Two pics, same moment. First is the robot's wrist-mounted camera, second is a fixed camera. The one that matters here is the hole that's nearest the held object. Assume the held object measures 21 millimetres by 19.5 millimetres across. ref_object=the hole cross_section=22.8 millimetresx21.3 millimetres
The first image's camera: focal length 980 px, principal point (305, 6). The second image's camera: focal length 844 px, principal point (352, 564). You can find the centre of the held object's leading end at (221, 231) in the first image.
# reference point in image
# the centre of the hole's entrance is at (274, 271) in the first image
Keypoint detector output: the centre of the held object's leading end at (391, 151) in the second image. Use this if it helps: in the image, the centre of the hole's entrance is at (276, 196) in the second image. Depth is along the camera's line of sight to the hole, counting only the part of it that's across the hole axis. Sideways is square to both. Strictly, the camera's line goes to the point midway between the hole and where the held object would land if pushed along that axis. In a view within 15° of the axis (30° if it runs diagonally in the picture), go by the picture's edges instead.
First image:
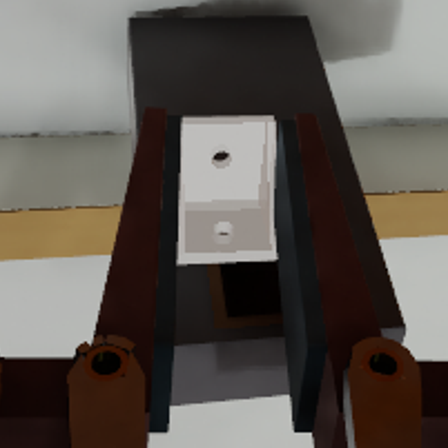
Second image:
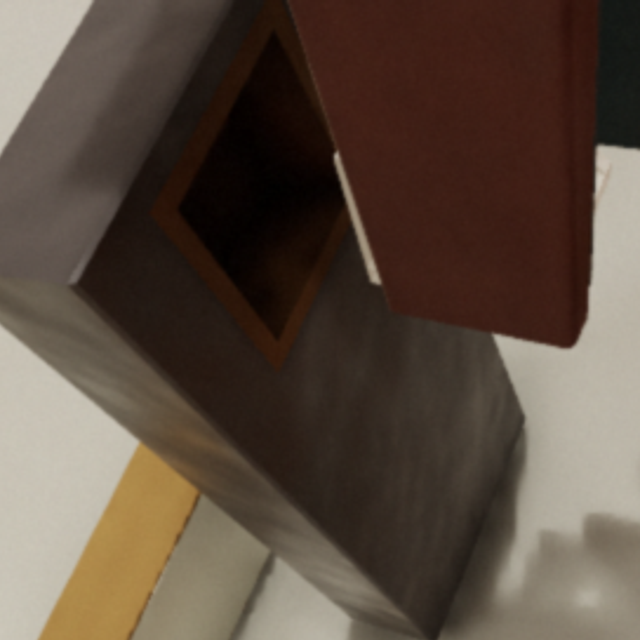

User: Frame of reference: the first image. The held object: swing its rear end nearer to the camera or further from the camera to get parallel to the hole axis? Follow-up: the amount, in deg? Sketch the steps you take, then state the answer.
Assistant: If it were straight, the held object would be seen about 41° from end-on
It's seen about 52° from end-on
Its rear end leans 52 - 41 = 11° further from the camera, so its leading end points nearer to the camera
=> 11° nearer
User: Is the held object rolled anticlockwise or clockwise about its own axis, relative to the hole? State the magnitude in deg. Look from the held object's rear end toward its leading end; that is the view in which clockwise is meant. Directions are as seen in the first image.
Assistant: 1° clockwise
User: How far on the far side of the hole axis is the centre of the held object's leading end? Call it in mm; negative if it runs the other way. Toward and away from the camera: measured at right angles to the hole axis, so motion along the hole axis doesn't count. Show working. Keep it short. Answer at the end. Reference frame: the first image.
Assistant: The first image: leading end at (221, 231), hole at (274, 271)
The second image: leading end at (391, 151), hole at (276, 196)
Let g be the gap along the axis, d the offset away from the first image's camera, and s the offset to the right in the first image
s ≈ -12.2 mm
In the first image it looks 6.0 mm out along the axis: 0.64 g + 0.77 d + 0.03 s = 6.0
In the second image it looks -5.2 mm across the axis (down is positive): 0.83 d + 0.56 s = -5.2
Solving: g = 7.6 mm, d = 2.0 mm
=> 2.0
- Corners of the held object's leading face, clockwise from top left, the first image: (167, 204), (263, 201), (279, 260), (174, 264)
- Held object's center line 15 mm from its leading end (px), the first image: (226, 171)
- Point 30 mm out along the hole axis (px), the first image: (292, 170)
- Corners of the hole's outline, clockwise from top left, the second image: (274, 28), (353, 186), (277, 341), (176, 209)
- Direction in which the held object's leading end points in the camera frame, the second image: [-0.89, -0.33, 0.32]
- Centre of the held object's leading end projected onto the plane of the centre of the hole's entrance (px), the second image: (335, 150)
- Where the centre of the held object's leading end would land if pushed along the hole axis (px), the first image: (218, 255)
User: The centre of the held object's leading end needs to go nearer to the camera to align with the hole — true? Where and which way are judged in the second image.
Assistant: Yes
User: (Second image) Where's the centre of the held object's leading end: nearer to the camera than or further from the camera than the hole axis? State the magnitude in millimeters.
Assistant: 11.4 mm further
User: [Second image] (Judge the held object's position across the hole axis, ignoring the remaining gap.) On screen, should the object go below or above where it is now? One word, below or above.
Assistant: below
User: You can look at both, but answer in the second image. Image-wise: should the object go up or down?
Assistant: Down
